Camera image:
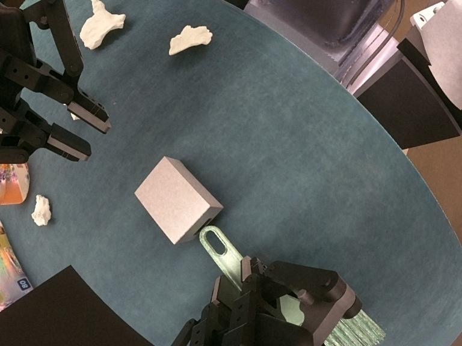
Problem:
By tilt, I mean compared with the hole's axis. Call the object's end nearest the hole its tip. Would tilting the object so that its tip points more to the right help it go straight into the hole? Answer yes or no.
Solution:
no
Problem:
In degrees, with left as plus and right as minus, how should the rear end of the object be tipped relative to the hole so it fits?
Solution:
-5.6°
